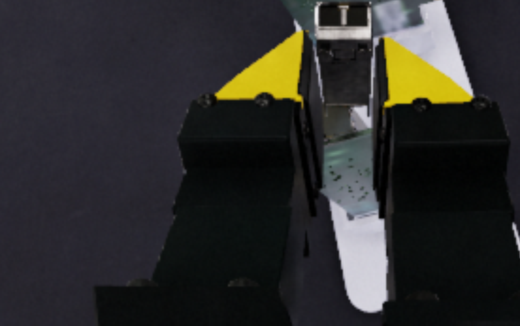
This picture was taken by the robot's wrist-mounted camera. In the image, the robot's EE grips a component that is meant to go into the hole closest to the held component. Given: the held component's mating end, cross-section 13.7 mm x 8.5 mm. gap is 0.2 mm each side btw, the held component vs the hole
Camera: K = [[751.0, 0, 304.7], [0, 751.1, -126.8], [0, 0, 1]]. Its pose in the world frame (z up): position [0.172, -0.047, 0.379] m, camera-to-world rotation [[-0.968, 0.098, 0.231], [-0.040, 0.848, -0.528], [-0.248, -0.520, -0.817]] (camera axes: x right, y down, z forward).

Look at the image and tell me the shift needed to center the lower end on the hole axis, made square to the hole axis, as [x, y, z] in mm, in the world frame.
[7.1, 3.6, 0.0]

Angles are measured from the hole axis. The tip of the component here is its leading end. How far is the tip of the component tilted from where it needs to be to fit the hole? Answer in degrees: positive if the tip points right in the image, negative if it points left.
-11°

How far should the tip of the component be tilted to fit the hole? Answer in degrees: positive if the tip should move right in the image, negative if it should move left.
+11°

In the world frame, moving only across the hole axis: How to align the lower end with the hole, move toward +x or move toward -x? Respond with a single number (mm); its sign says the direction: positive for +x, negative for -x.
7

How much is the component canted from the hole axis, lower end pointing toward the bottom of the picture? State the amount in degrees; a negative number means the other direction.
5

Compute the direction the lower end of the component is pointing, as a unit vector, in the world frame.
[0.18, 0.09, -0.98]

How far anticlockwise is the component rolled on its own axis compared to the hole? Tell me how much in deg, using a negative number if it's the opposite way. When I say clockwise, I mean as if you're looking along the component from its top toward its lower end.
-12

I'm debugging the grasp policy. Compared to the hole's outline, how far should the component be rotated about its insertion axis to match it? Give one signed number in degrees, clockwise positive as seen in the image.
-12°

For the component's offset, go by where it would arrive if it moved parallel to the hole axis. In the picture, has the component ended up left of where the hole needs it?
No

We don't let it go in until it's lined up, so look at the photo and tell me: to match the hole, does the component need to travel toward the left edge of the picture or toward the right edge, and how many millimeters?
Toward the left edge, 7 mm

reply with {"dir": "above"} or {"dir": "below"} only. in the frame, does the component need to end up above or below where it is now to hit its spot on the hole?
{"dir": "below"}

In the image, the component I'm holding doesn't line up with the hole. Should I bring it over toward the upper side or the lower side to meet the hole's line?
lower

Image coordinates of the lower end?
[347, 104]

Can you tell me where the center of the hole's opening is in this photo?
[326, 120]

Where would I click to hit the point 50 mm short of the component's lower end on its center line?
[344, 29]

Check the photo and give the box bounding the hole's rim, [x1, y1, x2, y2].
[301, 98, 352, 142]

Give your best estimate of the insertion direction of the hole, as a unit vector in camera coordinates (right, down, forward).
[0.25, 0.52, 0.82]

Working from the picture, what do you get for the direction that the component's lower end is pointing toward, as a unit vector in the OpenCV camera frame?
[0.06, 0.61, 0.79]

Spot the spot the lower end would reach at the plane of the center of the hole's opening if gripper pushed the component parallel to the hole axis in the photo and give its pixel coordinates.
[349, 107]

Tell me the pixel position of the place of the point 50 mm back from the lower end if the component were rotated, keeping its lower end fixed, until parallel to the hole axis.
[306, 48]
